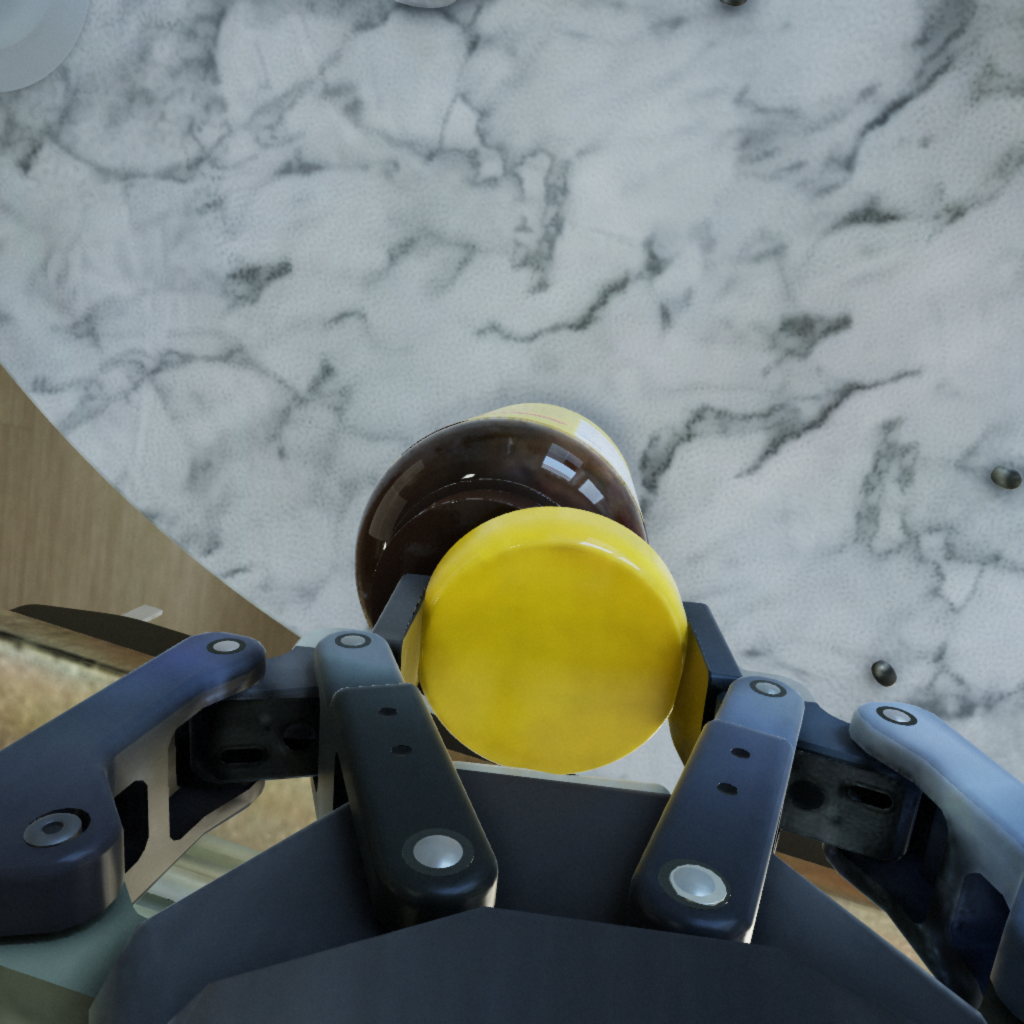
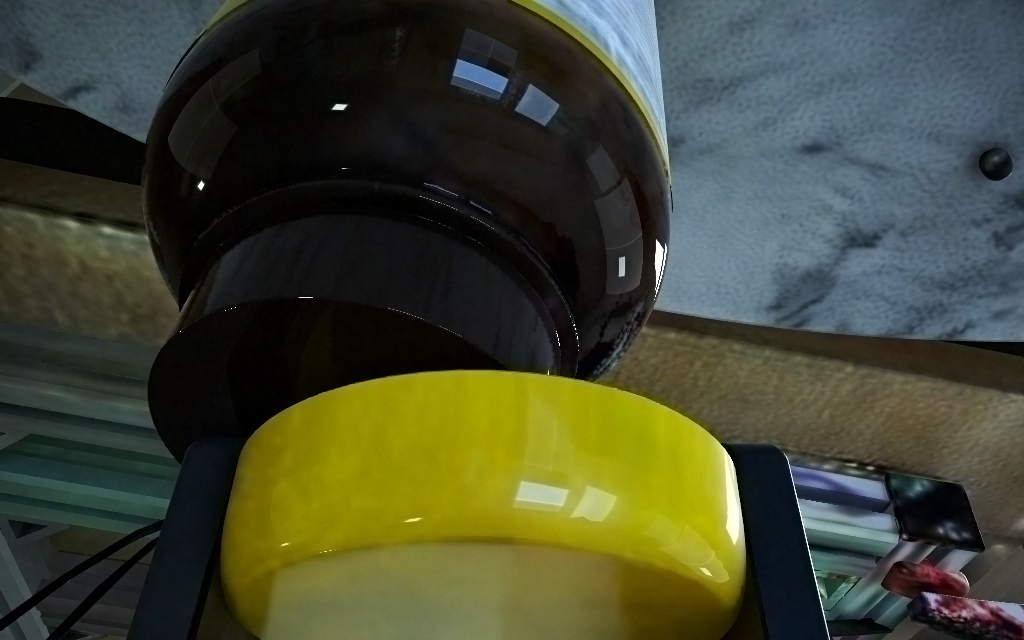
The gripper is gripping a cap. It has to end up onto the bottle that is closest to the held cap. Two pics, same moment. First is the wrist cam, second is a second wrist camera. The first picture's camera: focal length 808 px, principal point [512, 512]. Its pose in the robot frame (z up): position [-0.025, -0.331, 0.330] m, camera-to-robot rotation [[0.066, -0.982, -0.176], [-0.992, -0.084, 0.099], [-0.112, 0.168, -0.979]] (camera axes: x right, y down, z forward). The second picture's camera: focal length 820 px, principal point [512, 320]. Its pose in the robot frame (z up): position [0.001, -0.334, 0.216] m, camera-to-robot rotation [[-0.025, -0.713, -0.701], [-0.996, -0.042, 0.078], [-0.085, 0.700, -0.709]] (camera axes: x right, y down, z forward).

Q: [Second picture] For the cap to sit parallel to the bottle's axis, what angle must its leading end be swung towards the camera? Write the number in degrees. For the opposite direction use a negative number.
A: -9
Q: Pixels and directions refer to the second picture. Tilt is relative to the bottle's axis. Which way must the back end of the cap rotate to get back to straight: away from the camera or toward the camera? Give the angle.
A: Toward the camera, 9°
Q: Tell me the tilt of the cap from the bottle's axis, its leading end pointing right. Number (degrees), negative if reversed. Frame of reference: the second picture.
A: -6
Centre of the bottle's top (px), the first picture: [476, 608]
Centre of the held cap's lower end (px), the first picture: [551, 630]
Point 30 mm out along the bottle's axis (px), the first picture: [451, 654]
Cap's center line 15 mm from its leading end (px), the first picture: [550, 665]
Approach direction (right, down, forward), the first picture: [0.11, -0.17, 0.98]
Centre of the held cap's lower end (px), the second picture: [488, 497]
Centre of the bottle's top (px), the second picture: [351, 446]
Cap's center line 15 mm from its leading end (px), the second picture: [483, 630]
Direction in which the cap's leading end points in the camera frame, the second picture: [0.02, -0.81, 0.59]
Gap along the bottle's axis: 5.1 mm
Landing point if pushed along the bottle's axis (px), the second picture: [492, 462]
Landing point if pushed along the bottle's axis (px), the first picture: [552, 622]
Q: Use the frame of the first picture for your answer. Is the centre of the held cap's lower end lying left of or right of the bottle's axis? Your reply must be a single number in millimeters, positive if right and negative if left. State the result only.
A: 16.8
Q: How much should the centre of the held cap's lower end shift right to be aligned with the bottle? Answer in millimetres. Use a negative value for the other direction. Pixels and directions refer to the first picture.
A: -16.8
